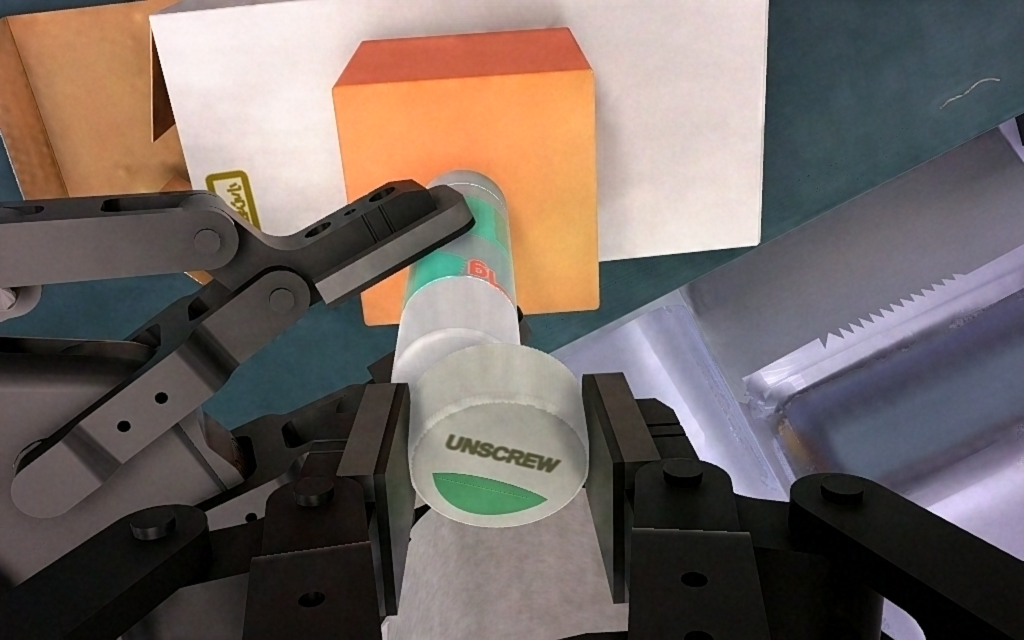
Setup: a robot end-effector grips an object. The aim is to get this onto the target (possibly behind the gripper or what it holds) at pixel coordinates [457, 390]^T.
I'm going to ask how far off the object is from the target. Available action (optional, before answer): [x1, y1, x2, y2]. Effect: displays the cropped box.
[330, 230, 650, 550]
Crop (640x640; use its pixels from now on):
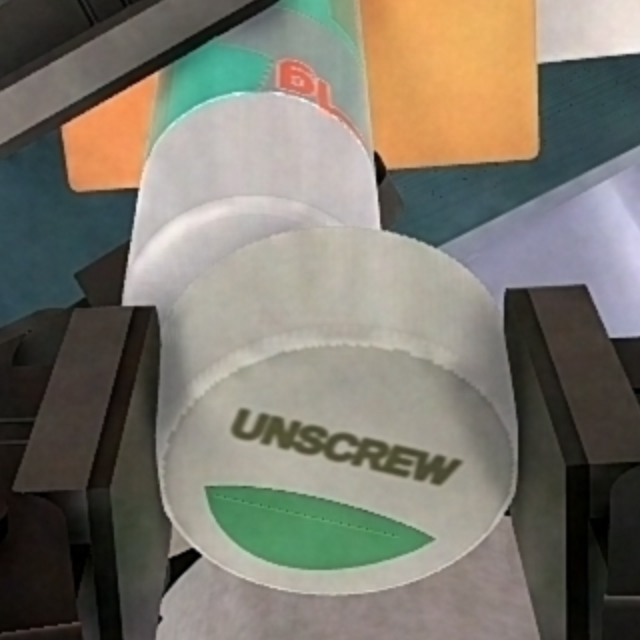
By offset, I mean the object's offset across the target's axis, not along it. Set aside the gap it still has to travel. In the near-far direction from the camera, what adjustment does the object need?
Move it nearer the camera.
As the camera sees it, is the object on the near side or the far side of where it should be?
the far side
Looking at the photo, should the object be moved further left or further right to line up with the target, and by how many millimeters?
Further left, 7.2 mm
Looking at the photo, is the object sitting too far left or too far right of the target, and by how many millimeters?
Too far right, 7.2 mm
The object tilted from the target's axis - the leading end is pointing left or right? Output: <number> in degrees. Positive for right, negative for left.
-1
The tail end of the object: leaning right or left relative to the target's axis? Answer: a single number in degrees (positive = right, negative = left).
1
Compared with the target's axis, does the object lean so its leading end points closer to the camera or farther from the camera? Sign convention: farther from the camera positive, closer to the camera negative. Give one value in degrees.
-10
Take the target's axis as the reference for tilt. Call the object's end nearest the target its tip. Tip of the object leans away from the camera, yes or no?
No
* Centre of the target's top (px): (255, 320)
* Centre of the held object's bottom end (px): (334, 363)
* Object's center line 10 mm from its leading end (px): (337, 443)
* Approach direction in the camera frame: [-0.03, -0.45, 0.89]
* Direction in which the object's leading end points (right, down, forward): [-0.04, -0.60, 0.80]
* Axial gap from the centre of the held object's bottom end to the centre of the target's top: 5.0 mm
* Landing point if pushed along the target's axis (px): (333, 334)
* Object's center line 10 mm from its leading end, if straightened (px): (336, 427)
